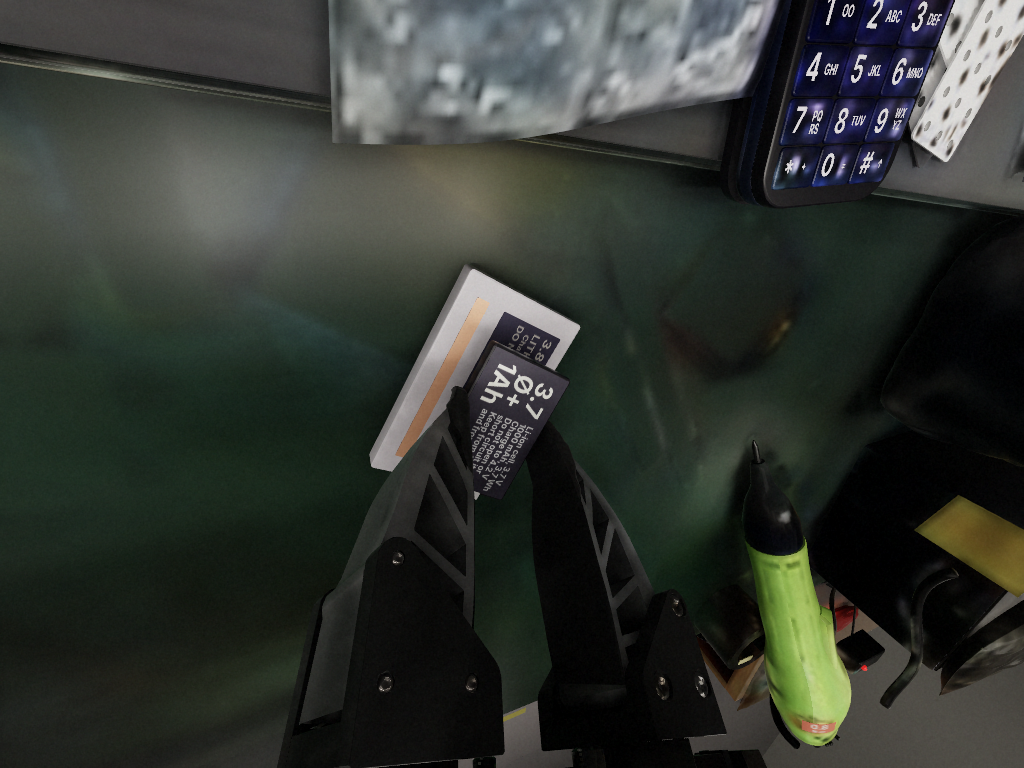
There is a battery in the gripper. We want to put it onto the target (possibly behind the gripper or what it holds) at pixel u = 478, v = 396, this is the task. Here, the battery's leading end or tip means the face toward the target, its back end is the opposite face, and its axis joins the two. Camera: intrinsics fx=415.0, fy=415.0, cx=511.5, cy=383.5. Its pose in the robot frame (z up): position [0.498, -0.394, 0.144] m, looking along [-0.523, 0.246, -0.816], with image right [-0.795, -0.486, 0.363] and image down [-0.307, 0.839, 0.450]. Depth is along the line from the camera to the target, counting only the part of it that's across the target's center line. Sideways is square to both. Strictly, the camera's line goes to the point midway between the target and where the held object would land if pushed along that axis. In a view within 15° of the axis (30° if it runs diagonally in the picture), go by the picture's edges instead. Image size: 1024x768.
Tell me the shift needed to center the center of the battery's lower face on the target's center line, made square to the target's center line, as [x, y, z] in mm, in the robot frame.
[0.1, -0.2, 0.0]
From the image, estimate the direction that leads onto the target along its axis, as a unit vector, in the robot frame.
[0.00, 0.00, -1.00]
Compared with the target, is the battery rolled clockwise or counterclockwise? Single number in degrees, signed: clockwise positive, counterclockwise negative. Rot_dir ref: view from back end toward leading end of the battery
+1
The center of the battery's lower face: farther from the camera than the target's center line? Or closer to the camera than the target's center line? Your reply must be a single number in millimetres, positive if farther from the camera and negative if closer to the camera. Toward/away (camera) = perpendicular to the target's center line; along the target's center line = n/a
0
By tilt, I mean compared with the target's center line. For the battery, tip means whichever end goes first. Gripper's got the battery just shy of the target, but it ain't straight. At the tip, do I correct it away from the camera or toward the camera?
Toward
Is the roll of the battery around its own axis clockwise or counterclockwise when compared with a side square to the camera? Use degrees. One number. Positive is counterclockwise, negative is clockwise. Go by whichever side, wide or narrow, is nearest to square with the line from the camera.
+31
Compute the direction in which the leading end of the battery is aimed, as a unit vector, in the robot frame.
[-0.09, 0.08, -0.99]
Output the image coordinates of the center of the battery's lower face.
(494, 422)
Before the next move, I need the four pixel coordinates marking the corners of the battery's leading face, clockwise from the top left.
(490, 338), (566, 375), (497, 494), (419, 471)
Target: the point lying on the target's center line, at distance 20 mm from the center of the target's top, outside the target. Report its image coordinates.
(495, 423)
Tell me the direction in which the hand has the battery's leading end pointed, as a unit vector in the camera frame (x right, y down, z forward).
[-0.33, -0.35, 0.88]
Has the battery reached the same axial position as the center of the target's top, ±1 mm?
no
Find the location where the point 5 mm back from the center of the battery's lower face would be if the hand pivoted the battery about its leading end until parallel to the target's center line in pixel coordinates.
(499, 430)
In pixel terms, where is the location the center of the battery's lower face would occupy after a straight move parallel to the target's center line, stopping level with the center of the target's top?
(478, 396)
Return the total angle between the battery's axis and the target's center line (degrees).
7 deg
